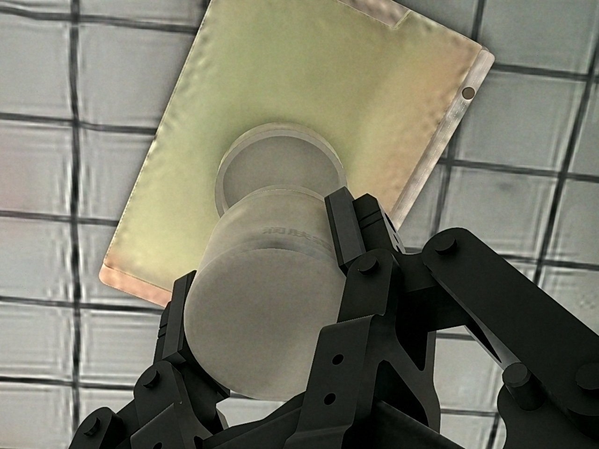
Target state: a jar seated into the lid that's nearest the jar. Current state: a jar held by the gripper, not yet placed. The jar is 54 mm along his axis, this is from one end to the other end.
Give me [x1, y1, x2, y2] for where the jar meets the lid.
[60, 50, 410, 400]
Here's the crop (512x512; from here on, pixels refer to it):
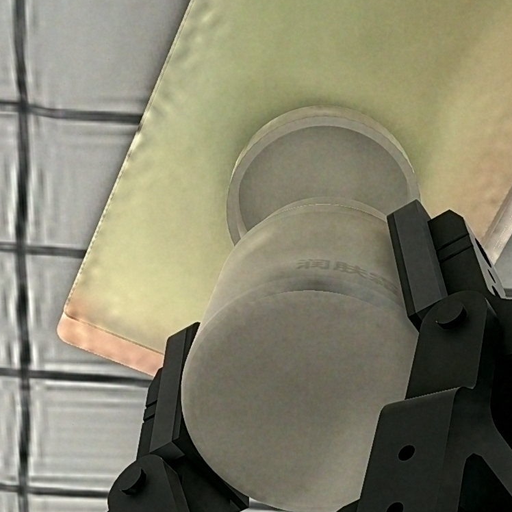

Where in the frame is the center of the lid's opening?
[324, 212]

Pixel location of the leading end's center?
[329, 282]

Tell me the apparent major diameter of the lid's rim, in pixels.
178 px

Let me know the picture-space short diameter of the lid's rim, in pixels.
166 px

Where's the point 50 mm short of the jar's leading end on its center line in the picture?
[314, 398]

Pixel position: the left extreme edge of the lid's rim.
[235, 217]

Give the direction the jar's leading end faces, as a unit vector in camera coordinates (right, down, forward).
[0.03, -0.39, 0.92]

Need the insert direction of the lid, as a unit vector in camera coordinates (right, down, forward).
[-0.04, -0.36, 0.93]

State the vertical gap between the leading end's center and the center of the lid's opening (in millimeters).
16.6 mm

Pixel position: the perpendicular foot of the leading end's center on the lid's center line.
[325, 235]

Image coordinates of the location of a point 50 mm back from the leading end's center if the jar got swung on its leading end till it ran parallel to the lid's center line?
[335, 390]

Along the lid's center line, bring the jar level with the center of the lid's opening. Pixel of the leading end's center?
[327, 257]

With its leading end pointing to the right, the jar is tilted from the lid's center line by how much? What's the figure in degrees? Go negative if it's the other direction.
4

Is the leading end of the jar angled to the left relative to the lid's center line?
no

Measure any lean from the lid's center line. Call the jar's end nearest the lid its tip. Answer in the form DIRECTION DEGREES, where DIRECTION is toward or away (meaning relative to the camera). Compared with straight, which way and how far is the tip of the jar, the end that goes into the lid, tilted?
toward 2

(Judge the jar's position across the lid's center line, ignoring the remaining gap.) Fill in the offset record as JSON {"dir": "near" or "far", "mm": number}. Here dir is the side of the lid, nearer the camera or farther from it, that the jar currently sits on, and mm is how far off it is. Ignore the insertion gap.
{"dir": "far", "mm": 11.5}

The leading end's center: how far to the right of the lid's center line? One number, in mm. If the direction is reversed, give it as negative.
0.2

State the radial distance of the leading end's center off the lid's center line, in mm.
11.5 mm
